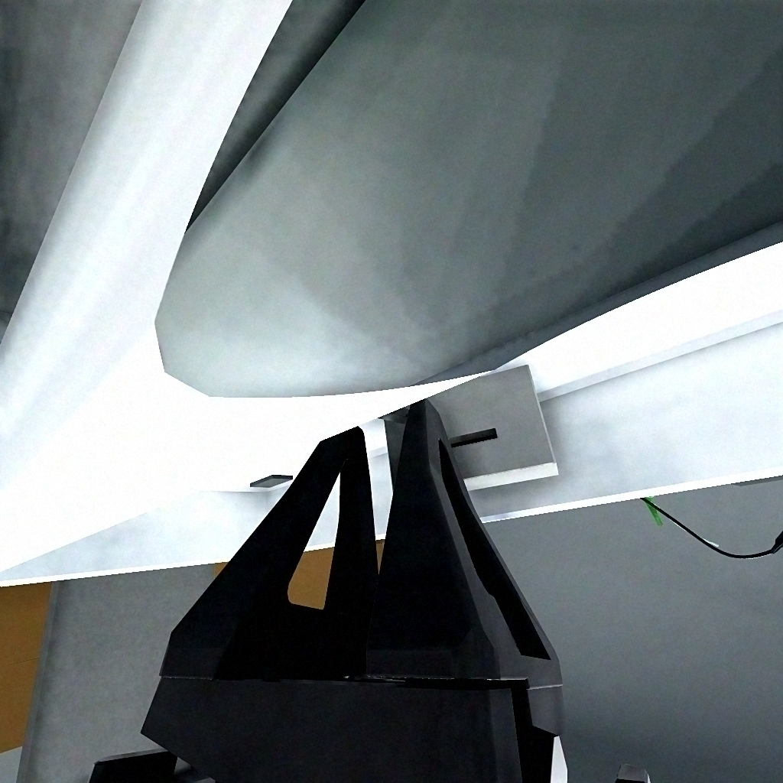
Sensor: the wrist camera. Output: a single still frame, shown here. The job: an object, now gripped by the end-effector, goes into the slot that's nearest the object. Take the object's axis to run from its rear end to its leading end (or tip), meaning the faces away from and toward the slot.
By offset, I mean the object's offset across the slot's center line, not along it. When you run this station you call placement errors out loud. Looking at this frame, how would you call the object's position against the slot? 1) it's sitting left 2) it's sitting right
1

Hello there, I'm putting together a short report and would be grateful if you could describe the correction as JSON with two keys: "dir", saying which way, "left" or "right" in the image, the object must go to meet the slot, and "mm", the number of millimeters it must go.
{"dir": "right", "mm": 20}

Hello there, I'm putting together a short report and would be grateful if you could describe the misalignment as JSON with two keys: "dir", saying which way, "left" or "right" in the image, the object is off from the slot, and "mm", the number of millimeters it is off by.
{"dir": "left", "mm": 20}

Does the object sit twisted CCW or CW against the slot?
It sits twisted 26° CW.

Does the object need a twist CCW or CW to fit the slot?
It needs a 26° twist CCW.

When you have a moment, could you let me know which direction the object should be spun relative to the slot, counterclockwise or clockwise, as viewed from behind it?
Counterclockwise

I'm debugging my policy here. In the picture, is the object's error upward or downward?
Upward

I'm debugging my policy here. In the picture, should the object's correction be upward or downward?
Downward

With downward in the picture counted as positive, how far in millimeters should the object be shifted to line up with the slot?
+8 mm
